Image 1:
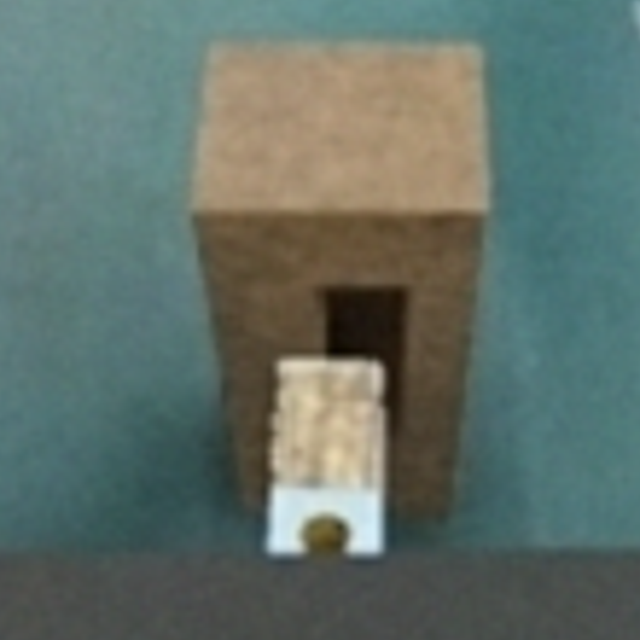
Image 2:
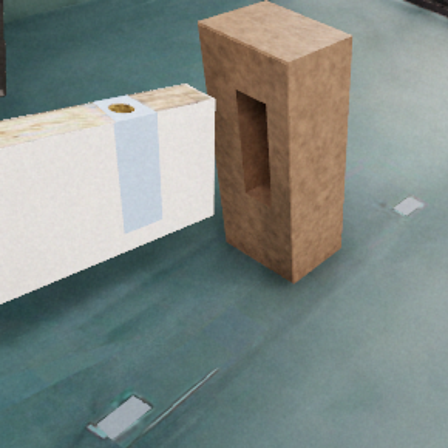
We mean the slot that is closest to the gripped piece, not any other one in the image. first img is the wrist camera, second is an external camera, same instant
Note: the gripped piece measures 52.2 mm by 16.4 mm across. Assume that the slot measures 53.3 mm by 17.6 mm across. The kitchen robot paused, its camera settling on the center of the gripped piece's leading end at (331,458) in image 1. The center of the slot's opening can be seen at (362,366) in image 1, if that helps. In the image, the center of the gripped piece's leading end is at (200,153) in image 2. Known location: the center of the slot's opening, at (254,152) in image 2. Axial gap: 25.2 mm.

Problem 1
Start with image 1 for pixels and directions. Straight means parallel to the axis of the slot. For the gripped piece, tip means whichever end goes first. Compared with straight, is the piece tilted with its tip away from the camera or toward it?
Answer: It's tilted with its tip away from the camera.

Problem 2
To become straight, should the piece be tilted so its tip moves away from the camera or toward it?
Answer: It should be tilted so its tip moves toward the camera.

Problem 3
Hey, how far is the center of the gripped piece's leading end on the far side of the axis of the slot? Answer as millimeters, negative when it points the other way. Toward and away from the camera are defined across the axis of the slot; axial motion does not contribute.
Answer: -8.4

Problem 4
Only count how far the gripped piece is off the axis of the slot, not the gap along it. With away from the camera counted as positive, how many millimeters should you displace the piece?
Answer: 8.4 mm

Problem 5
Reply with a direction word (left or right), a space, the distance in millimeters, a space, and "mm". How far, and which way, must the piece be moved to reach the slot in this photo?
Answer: right 5.3 mm

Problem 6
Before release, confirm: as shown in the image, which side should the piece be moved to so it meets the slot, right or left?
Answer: Right

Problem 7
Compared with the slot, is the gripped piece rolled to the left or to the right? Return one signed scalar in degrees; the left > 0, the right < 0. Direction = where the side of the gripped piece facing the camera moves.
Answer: -1

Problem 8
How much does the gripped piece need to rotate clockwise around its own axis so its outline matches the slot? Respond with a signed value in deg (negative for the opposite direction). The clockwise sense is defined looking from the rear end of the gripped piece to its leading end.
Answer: -1
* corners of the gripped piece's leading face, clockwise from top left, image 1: (281,362), (380,364), (373,539), (290,538)
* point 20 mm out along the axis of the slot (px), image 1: (360,456)
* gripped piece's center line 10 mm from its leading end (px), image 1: (330,503)
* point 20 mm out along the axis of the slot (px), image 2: (220,170)
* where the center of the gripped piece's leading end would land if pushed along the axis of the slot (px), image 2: (245,131)
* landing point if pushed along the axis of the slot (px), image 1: (335,341)

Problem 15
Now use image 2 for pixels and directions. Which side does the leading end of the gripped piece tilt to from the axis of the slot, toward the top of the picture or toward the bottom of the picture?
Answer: down

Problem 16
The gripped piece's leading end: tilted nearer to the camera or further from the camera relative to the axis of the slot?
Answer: further

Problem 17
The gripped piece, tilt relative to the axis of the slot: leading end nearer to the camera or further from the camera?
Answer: further
